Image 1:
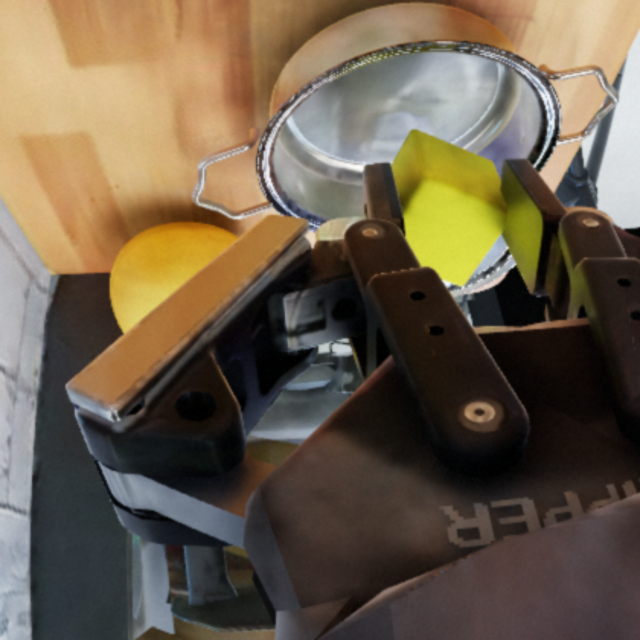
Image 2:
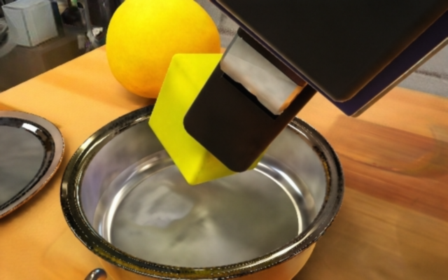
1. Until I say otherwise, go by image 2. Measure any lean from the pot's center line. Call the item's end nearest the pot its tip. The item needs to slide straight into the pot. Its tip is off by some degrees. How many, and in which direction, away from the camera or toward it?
7 degrees, away from the camera.
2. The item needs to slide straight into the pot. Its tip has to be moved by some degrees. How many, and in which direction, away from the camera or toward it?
7 degrees, toward the camera.
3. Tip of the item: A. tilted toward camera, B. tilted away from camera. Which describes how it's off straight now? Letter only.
B
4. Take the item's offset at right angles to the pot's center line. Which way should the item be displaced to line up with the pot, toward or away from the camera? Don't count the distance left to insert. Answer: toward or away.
away
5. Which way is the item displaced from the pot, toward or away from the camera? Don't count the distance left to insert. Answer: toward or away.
toward
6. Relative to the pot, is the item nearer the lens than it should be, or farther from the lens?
Nearer
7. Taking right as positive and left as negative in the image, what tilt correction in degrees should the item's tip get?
23°
